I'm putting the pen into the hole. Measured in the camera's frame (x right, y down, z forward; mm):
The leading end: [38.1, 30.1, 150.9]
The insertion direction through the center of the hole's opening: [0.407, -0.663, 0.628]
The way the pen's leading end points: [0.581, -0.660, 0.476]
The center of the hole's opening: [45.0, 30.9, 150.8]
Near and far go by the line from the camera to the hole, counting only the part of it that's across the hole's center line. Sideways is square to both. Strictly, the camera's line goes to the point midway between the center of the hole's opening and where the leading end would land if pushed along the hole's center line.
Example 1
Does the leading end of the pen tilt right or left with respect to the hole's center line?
Right

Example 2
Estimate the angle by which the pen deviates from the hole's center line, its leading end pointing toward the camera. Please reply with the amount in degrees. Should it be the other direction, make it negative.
6

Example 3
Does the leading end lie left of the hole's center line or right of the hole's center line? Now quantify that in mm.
Left, 6.5 mm

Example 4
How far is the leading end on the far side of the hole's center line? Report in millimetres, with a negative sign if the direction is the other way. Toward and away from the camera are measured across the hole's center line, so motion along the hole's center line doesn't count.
-0.7
